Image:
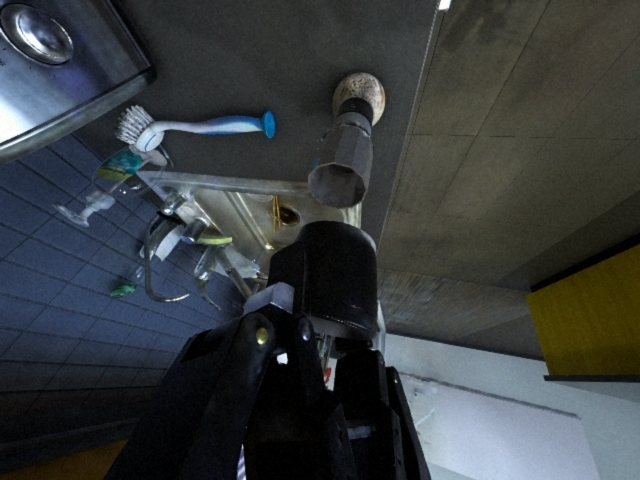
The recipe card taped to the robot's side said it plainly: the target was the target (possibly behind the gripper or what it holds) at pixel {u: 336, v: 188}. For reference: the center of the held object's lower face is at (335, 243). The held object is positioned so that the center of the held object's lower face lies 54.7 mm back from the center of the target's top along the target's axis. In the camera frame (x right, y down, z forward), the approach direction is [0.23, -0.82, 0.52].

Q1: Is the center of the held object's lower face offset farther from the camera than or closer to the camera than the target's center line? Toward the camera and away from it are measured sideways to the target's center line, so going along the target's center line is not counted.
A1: Closer
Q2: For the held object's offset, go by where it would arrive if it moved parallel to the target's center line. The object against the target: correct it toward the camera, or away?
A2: away
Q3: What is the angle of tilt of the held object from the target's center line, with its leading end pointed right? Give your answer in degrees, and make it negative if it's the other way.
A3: 0
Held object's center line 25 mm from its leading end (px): (327, 279)
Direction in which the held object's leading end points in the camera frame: [0.22, -0.84, 0.50]
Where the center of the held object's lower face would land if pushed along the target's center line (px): (348, 184)
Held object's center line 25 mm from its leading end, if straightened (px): (327, 278)
